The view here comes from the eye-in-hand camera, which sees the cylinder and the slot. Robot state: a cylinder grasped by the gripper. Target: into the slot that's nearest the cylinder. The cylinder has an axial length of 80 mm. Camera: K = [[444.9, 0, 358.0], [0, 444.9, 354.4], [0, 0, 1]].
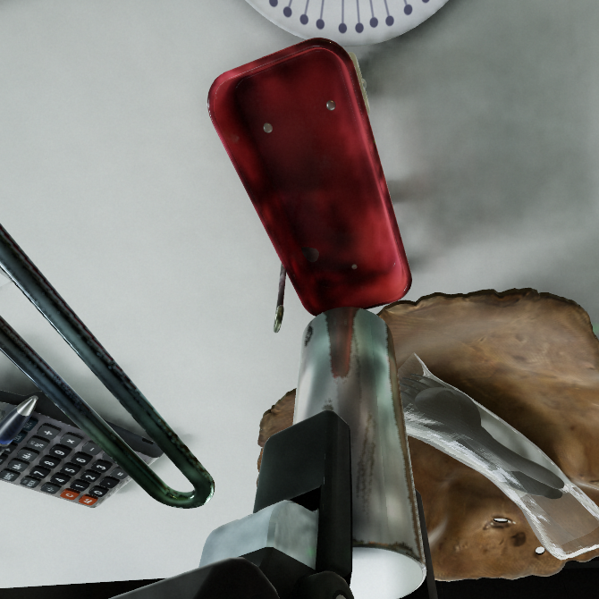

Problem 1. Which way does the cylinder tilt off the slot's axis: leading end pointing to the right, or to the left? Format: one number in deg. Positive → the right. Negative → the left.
-1
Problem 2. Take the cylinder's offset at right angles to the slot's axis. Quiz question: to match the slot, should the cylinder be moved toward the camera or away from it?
Toward it
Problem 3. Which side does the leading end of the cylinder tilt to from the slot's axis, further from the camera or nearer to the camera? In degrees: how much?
2 degrees further
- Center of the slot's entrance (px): x=324, y=209
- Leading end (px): x=347, y=343
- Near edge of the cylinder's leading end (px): x=349, y=305
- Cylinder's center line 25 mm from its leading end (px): x=348, y=395
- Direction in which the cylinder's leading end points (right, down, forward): [-0.03, -0.66, 0.75]
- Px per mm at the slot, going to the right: 2.7
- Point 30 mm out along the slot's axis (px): x=320, y=250
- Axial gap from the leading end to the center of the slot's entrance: 38 mm
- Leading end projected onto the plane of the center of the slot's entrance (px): x=347, y=283
